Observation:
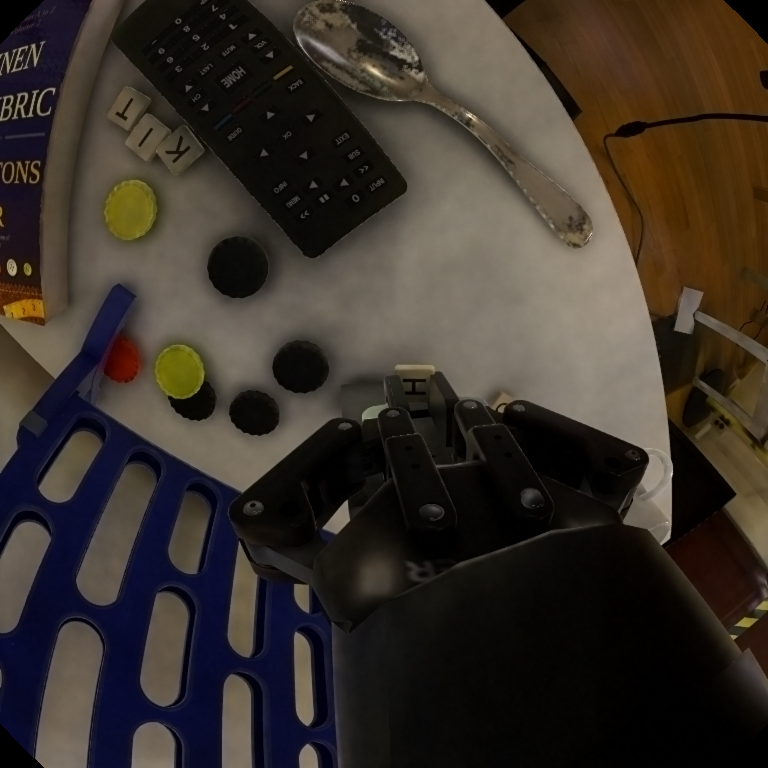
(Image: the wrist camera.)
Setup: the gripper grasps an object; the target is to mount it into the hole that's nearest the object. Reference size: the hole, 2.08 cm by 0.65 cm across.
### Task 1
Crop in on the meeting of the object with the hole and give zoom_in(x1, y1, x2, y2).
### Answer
zoom_in(380, 340, 480, 440)
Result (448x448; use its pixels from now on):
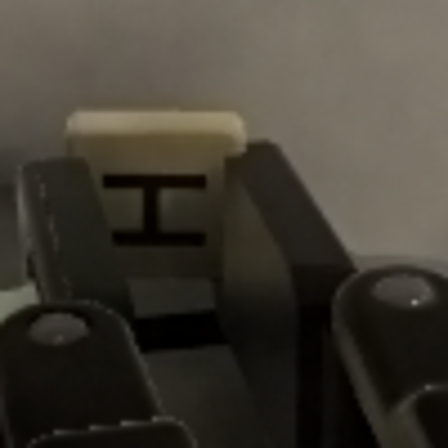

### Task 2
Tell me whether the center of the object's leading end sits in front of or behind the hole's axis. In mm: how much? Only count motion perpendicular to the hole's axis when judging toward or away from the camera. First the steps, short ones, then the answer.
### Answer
Leading end at [153, 271], hole at [156, 333]
Gap along the axis ≈ 10.1 mm
Pushed straight in, it lands at [150, 342]
Its miss has a component of 8.9 px toward the viewer
Scale that way ≈ 5.22 px/mm
Offset = 8.9 / 5.22 = 1.7 mm
Final answer: in front, 1.7 mm

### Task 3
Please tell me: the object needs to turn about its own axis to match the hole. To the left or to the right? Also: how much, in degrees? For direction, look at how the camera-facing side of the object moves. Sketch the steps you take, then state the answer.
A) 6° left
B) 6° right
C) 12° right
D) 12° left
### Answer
Across its leading end, its midline runs from [69, 270] to [237, 272]
Matched to the hole, that would run from [70, 279] to [235, 263]
So it's rolled about 12° to the left
Final answer: C

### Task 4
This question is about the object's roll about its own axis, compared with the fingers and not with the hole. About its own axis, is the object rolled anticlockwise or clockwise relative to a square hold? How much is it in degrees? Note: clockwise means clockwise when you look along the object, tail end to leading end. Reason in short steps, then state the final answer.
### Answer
Across its leading end, its midline runs from [69, 270] to [237, 272]
Square in the fingers, that would run from [69, 278] to [235, 264]
So it's rolled about 10° clockwise
Final answer: clockwise, 10°

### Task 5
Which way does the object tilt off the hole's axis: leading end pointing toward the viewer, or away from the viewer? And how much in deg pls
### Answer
toward, 3°

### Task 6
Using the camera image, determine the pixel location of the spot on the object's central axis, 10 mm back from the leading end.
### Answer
[154, 194]

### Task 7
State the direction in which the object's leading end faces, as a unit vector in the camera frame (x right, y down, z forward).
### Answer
[0.03, 0.87, 0.49]

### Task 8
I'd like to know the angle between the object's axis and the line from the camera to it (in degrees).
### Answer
58°

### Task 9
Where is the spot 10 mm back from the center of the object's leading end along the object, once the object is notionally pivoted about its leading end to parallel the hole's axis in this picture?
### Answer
[156, 197]
